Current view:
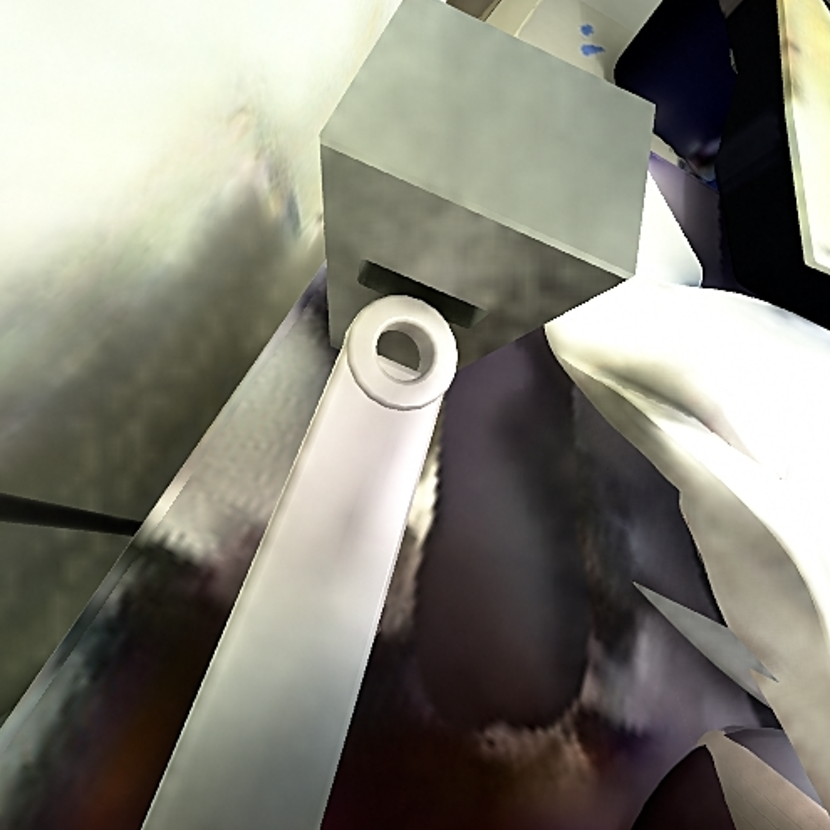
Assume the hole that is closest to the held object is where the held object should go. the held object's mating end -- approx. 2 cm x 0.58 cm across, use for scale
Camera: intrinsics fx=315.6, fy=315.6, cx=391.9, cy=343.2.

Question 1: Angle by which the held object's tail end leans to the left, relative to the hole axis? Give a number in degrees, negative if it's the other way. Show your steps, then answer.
Leading end at (417,304)
50 mm back along its center line: (305,620)
If it were straight, that would be at (300,617)
The difference has a component of 6.5 px to the right
At about 7.43 px/mm, that's 6.5 / 7.43 = 0.9 mm
Its tail end leans asin(0.9 / 50) = 1° that way, so its leading end points to the left
Final answer: -1
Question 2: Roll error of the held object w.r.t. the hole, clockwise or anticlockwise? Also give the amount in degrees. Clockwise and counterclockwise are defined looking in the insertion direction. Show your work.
Across its leading end, its midline runs from (393,292) to (441,316)
Matched to the hole, that would run from (392,294) to (442,314)
So it's rolled about 9° clockwise
Final answer: Clockwise, 9 degrees
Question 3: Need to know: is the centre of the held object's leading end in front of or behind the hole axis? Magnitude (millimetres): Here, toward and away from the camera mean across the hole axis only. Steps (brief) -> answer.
Leading end at (417,304), hole at (419,296)
Gap along the axis ≈ 0.5 mm
Pushed straight in, it lands at (418,302)
Its miss has a component of 5.7 px away from the viewer
Scale that way ≈ 2.58 px/mm
Offset = 5.7 / 2.58 = 2.2 mm
Final answer: Behind, 2.2 mm
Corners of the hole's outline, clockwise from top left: (360,257), (490,312), (468,329), (356,283)
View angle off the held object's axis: 63 degrees
